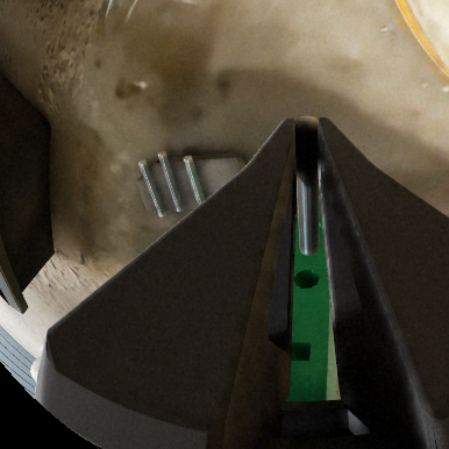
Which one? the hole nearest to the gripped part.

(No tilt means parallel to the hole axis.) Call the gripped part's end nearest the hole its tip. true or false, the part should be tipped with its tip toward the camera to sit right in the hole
true
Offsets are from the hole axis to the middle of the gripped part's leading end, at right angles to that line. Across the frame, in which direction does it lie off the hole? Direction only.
right
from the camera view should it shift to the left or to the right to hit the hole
to the left
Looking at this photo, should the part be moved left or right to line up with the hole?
It should be moved left.
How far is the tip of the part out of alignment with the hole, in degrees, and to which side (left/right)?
6 degrees, left
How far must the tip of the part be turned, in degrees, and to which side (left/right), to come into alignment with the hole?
6 degrees, right
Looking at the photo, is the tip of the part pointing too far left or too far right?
It's pointing too far left.
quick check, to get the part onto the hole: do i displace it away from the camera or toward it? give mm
away from the camera, 3.9 mm
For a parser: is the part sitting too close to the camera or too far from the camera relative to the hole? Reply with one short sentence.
It is too close to the camera.
